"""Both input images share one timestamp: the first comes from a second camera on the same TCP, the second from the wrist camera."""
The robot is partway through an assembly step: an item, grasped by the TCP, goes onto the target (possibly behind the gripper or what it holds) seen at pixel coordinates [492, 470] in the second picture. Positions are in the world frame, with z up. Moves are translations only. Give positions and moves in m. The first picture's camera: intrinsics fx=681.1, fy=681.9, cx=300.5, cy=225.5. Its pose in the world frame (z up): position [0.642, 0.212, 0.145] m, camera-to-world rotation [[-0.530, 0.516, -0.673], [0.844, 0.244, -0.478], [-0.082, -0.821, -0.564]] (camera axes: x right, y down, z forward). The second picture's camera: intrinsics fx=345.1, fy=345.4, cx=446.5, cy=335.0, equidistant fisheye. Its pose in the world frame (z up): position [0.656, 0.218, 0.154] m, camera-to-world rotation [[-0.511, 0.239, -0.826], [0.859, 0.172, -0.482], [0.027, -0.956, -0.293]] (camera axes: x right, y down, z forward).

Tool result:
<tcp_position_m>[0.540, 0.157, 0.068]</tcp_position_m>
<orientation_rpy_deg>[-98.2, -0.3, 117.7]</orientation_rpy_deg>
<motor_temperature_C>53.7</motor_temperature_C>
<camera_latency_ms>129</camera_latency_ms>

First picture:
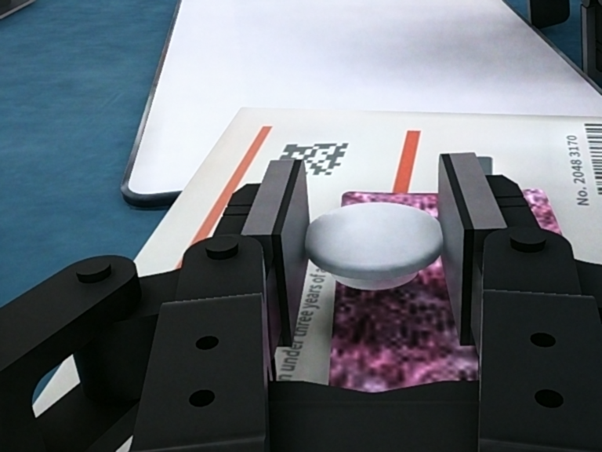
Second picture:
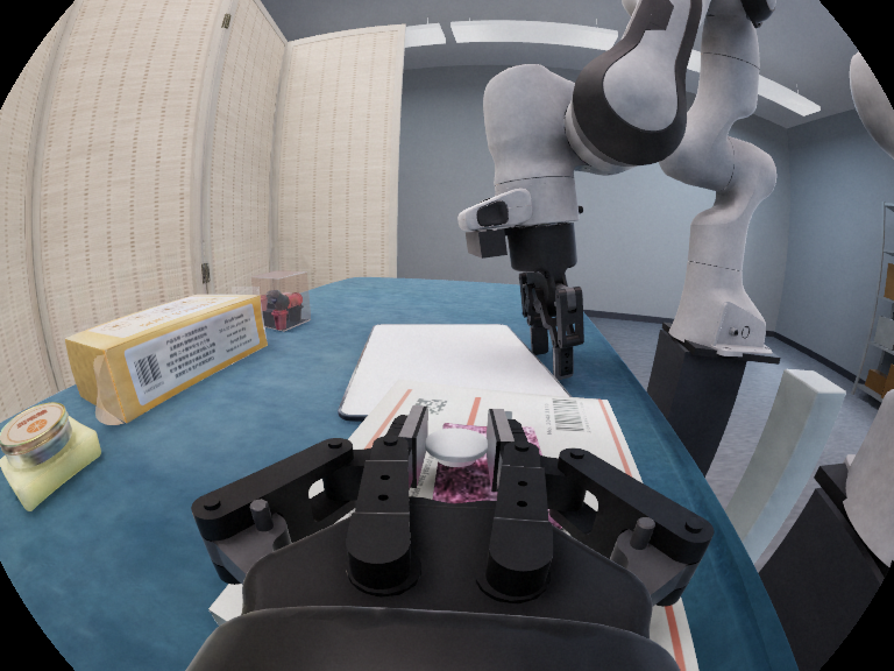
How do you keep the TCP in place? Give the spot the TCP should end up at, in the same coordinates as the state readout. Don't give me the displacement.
[0.540, 0.157, 0.068]
